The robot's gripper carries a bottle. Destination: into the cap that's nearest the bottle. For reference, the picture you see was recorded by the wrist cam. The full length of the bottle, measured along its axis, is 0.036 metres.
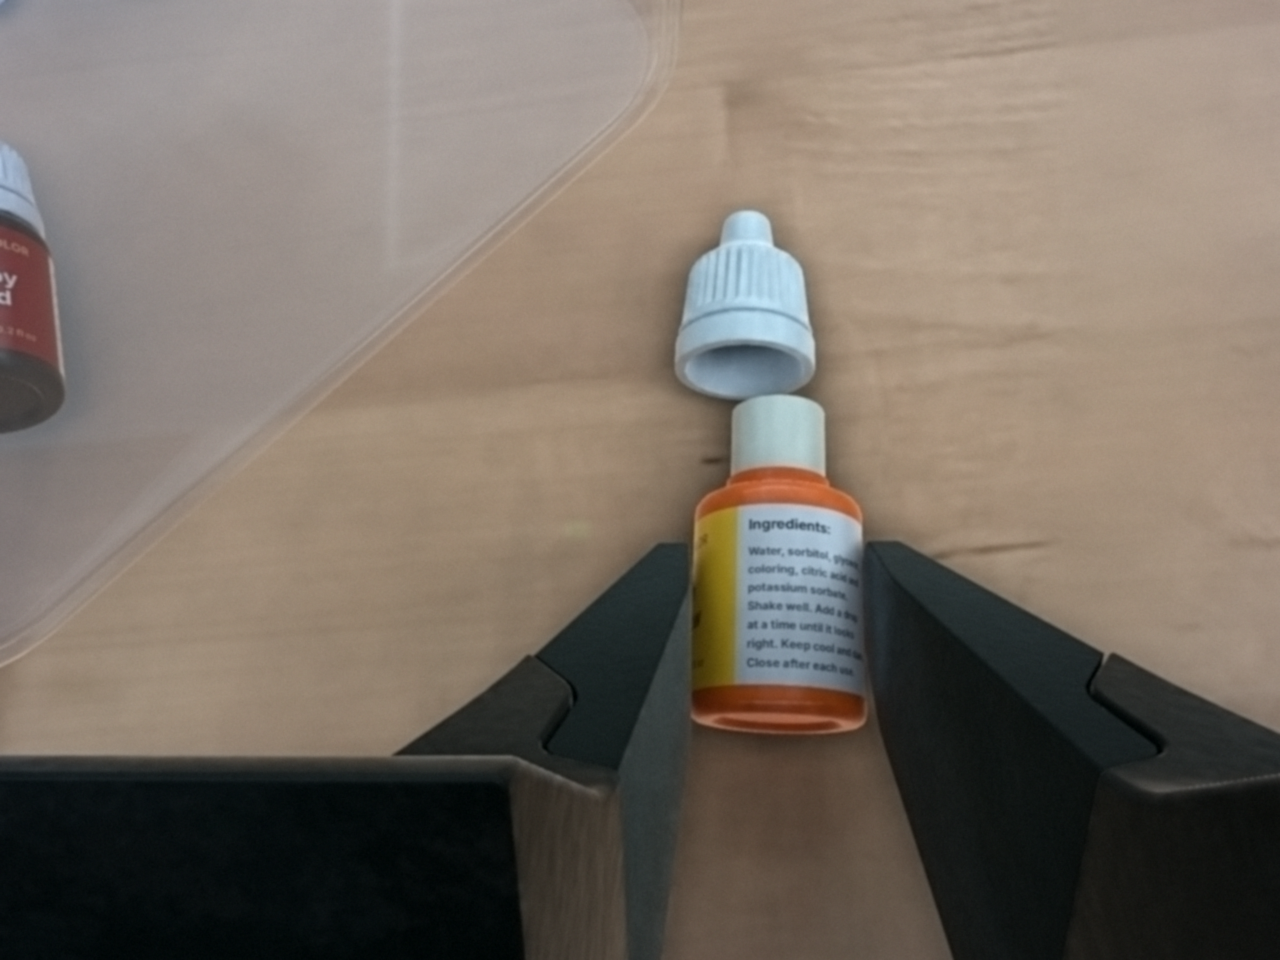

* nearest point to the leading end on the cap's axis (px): x=743, y=420
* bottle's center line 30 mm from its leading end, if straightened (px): x=776, y=668
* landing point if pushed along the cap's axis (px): x=778, y=365

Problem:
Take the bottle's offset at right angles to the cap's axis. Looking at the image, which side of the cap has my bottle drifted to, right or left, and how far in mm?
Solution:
Right, 4.1 mm

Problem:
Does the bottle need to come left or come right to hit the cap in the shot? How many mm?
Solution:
Left, 4.1 mm
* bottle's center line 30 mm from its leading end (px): x=776, y=667

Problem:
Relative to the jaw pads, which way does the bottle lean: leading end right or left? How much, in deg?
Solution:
right, 3 deg
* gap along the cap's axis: 6.5 mm
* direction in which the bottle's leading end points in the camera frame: [0.05, -0.94, 0.35]
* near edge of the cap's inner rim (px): x=743, y=344

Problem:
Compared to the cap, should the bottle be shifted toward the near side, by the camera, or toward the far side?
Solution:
Toward the far side, 1.8 mm.

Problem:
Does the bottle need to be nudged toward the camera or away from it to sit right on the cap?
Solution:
Away from it
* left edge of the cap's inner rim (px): x=685, y=371
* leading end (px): x=777, y=414
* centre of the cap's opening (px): x=744, y=371
